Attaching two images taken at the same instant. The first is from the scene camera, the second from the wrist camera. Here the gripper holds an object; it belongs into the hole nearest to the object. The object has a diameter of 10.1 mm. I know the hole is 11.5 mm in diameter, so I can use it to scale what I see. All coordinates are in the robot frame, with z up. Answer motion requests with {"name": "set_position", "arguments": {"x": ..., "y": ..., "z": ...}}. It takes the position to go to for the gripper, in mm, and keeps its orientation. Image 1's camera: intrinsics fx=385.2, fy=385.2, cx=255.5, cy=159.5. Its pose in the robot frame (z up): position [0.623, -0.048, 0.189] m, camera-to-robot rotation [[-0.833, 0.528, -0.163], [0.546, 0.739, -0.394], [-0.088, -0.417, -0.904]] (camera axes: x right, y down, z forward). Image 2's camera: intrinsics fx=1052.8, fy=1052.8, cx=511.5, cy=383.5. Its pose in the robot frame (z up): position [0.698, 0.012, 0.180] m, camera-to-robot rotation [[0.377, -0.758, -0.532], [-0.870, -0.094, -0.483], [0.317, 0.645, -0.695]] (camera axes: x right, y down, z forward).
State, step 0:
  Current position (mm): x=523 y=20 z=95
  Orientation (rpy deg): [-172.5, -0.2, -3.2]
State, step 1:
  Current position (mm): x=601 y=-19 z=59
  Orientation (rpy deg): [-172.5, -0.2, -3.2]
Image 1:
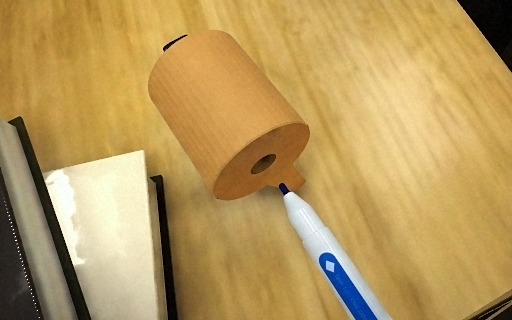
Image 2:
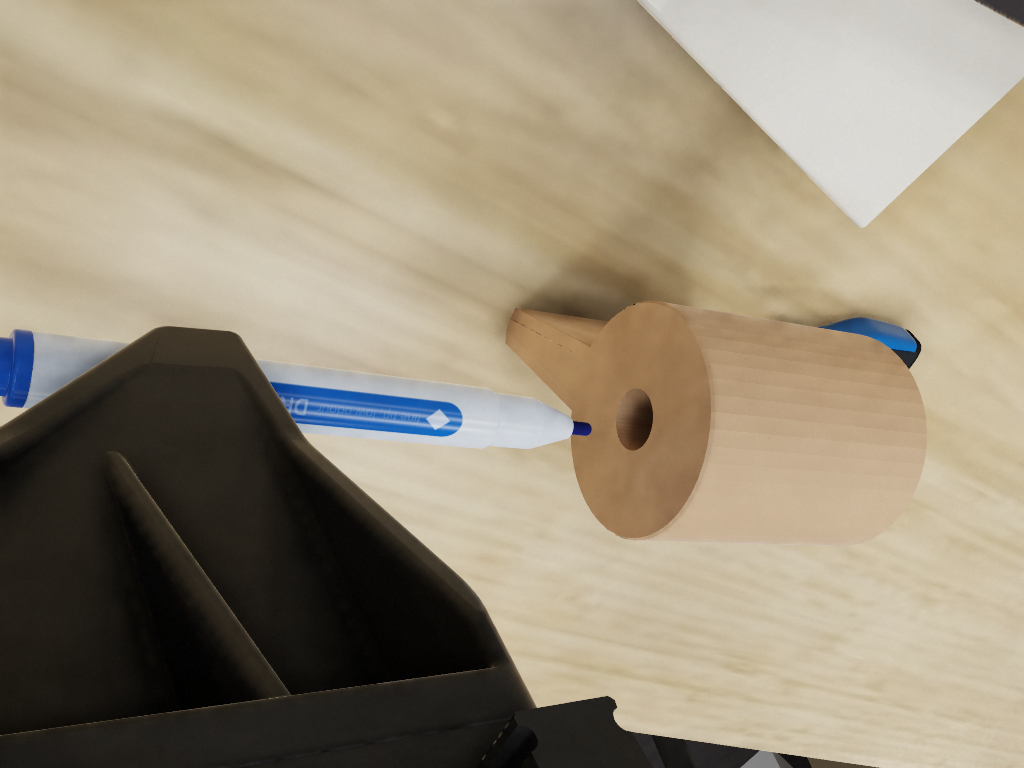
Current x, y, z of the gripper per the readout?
x=601 y=-19 z=59
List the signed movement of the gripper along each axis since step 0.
x=78 y=-39 z=-36
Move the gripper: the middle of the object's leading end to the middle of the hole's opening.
{"name": "set_position", "arguments": {"x": 601, "y": -31, "z": 55}}
